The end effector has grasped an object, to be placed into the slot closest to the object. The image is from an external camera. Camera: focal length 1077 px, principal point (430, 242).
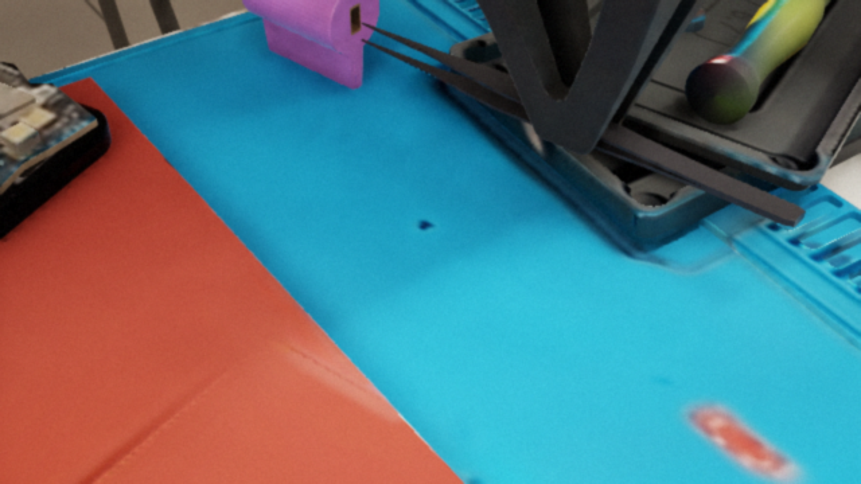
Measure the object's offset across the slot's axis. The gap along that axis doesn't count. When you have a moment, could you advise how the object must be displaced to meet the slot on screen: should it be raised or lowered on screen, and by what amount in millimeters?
Raised, 2.3 mm

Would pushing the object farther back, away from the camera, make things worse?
Yes
